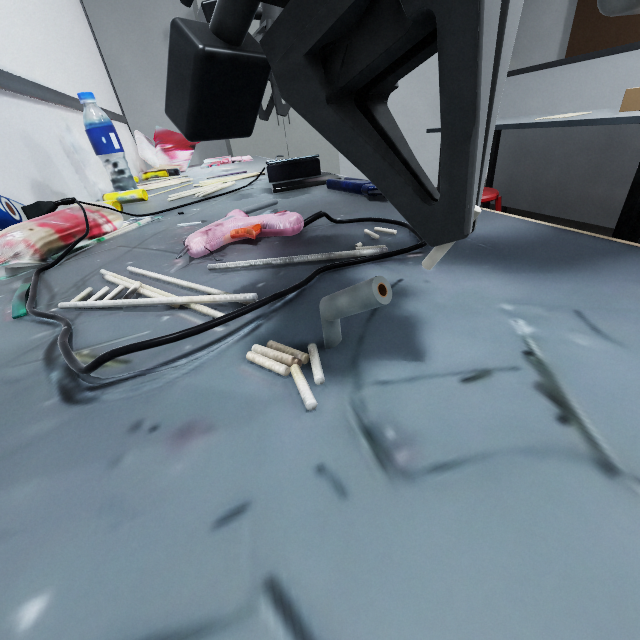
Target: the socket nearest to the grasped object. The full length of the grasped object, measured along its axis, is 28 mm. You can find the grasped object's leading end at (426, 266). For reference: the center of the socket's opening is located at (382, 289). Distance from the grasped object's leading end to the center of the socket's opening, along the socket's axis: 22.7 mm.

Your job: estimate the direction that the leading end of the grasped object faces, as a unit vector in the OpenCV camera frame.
[-0.35, 0.58, 0.74]
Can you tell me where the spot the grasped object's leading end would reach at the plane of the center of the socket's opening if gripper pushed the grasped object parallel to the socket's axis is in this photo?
(382, 282)
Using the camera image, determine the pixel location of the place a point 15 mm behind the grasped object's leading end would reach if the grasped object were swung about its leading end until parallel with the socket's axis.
(462, 252)
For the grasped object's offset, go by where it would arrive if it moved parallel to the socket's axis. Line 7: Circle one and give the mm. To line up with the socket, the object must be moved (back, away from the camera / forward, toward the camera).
Forward, toward the camera, 1.5 mm
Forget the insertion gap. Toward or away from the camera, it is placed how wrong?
Too far away from the camera
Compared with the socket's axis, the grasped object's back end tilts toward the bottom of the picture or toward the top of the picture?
up
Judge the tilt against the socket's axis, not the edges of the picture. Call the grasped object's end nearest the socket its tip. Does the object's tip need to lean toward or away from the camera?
It needs to lean toward the camera.
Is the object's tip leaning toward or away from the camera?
It's leaning away from the camera.
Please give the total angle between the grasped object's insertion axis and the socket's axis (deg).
26.9
